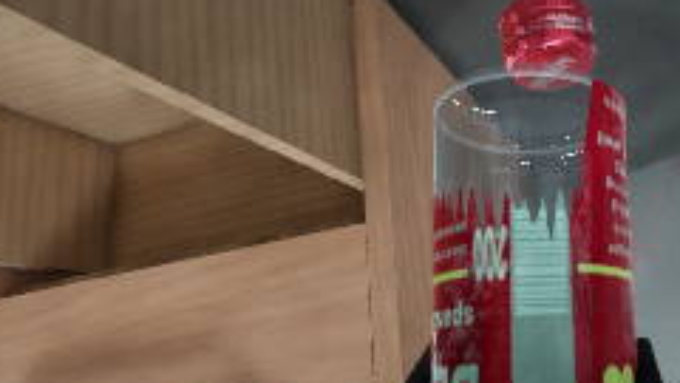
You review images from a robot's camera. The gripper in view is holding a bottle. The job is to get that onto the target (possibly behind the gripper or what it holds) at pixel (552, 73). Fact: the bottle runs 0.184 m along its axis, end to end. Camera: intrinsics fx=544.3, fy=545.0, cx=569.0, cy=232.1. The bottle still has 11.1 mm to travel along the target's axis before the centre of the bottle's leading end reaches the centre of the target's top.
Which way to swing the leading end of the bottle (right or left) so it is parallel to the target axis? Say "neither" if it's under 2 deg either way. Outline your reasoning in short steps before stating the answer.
Leading end at x=529, y=104
50 mm back along its center line: x=533, y=276
If it were straight, that would be at x=553, y=274
The difference has a component of 20.7 px left
At about 3.73 px/mm, that's 20.7 / 3.73 = 5.5 mm
Its back end leans asin(5.5 / 50) = 6° that way, so its leading end points right
So: Left

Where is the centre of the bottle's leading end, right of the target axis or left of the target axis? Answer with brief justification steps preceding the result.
Leading end at x=529, y=104, target at x=552, y=73
Gap along the axis ≈ 11.1 mm
Pushed straight on, it lands at x=525, y=70
Its miss has a component of 26.7 px left
Scale that way ≈ 3.37 px/mm
Offset = 26.7 / 3.37 = 7.9 mm
So: Left

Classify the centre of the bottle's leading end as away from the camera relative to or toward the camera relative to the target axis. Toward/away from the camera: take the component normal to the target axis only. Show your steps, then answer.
Leading end at x=529, y=104, target at x=552, y=73
Gap along the axis ≈ 11.1 mm
Pushed straight on, it lands at x=525, y=70
Its miss has a component of 6.5 px toward the camera
Scale that way ≈ 1.74 px/mm
Offset = 6.5 / 1.74 = 3.7 mm
So: Toward
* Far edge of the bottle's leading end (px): x=536, y=139
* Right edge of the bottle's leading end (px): x=616, y=101
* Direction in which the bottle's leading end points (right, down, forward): [-0.03, -0.97, 0.23]
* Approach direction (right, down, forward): [-0.14, -0.96, 0.22]
